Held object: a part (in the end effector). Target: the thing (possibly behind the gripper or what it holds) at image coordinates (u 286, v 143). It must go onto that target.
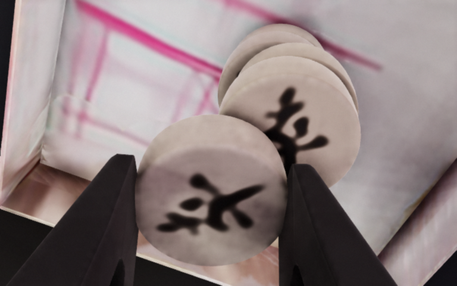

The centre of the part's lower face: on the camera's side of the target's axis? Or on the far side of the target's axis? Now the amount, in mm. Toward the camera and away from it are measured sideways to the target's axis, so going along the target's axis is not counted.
7.3 mm to the far side
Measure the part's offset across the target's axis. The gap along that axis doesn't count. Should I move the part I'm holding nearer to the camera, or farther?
I should move it nearer.
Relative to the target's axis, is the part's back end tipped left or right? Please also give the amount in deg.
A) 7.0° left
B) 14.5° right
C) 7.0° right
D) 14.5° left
C
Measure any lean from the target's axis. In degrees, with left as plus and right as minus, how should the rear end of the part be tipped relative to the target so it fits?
+7.0°
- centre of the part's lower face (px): [212, 175]
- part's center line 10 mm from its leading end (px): [211, 210]
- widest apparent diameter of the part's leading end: 142 px
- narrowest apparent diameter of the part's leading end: 116 px
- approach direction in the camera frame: [0.10, -0.50, 0.86]
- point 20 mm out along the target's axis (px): [289, 215]
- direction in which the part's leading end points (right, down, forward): [-0.02, -0.51, 0.86]
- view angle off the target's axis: 29.9°
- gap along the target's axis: 2.2 mm
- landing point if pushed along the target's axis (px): [213, 168]
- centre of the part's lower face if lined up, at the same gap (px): [286, 150]
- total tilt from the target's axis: 7.0°
